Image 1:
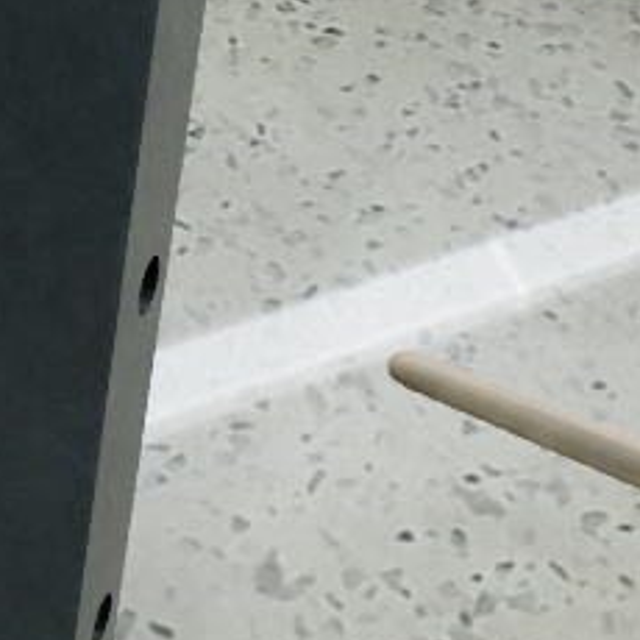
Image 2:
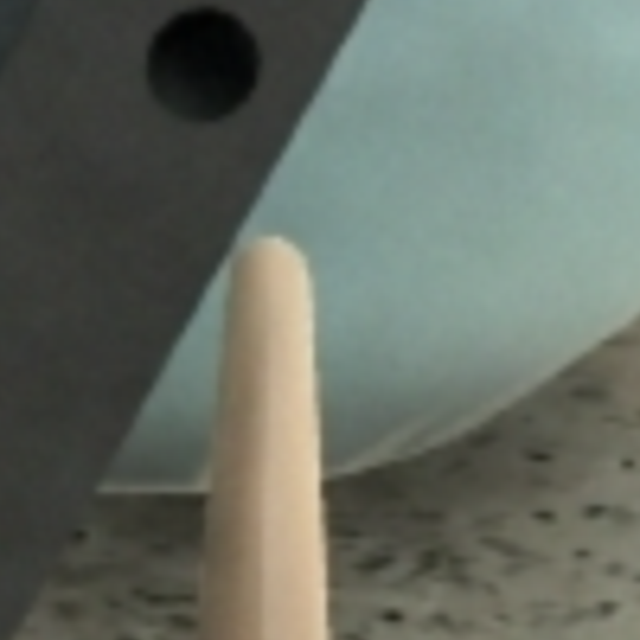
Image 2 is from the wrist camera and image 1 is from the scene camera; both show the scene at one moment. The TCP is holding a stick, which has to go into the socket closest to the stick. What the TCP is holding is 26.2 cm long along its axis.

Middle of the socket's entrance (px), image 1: (148, 285)
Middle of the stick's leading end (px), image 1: (389, 360)
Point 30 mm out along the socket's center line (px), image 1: (455, 370)
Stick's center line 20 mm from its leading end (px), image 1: (580, 439)
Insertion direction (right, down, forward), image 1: [-0.96, -0.26, -0.09]
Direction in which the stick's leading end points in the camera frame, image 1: [-0.92, -0.38, 0.00]
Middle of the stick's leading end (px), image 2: (269, 261)
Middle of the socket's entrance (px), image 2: (203, 65)
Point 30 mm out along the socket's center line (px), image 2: (289, 283)
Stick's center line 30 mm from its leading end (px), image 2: (263, 554)
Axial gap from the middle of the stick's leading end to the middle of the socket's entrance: 0.0236 m
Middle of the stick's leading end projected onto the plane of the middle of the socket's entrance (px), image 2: (203, 93)
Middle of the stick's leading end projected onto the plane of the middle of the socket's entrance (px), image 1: (149, 294)
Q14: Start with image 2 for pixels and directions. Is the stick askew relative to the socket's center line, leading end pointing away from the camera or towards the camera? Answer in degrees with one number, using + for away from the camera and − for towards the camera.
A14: 3
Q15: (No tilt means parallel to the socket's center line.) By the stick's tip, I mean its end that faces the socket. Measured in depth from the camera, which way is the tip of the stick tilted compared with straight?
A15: Away from the camera
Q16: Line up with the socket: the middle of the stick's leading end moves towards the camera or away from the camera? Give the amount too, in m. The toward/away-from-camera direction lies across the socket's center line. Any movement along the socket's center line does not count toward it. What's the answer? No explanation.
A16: Towards, 0.0014 m
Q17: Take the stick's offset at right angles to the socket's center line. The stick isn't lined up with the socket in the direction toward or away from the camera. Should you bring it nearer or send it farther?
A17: Nearer
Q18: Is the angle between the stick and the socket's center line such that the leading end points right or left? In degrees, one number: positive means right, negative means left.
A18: 8
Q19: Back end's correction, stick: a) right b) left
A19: a
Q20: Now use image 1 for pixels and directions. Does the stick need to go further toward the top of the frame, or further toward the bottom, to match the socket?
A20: Further toward the top
